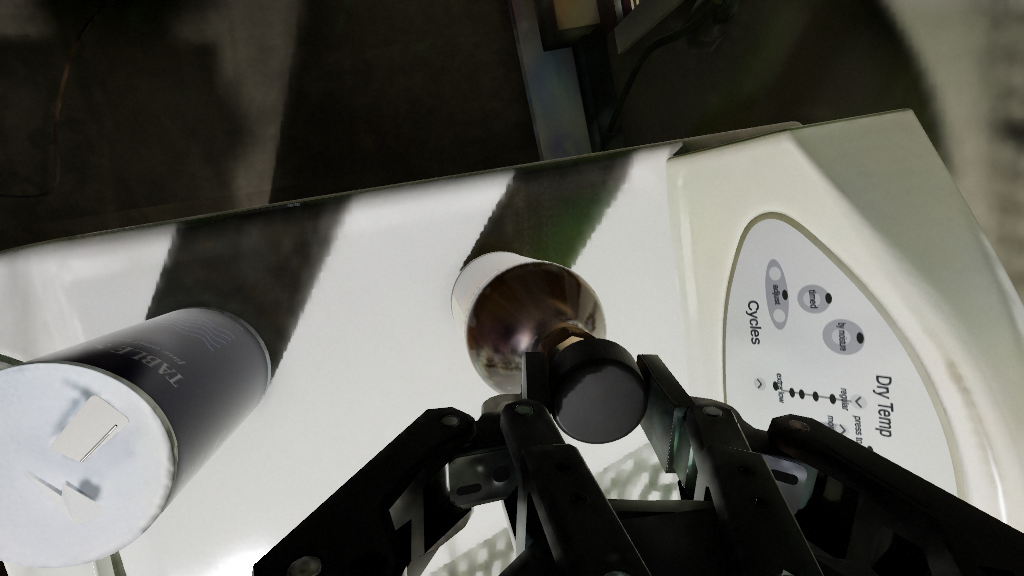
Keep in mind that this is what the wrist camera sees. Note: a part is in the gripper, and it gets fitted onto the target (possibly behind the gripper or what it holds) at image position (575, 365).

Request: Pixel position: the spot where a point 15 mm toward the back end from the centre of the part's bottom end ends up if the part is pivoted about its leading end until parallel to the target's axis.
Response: (609, 394)
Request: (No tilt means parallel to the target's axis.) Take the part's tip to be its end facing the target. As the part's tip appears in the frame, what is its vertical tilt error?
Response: Tip tilted up
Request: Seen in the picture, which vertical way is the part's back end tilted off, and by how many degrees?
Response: Down, 12°
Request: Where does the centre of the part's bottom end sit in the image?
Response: (592, 379)
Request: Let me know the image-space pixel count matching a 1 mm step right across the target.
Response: 2.6
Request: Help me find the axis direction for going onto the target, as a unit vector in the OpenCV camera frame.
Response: [-0.19, -0.12, 0.98]
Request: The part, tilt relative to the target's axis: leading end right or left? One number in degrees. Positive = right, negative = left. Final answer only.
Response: +10
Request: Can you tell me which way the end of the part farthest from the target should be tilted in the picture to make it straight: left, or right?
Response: Right
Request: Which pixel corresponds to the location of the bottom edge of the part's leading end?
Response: (589, 419)
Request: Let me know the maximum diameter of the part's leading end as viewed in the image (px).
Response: 93 px
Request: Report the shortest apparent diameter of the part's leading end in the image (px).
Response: 81 px
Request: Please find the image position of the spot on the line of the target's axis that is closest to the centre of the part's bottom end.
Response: (592, 380)
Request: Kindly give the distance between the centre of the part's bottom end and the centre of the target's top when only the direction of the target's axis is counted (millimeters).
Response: 18 mm
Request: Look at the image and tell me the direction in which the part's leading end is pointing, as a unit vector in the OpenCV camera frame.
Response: [0.00, -0.33, 0.95]
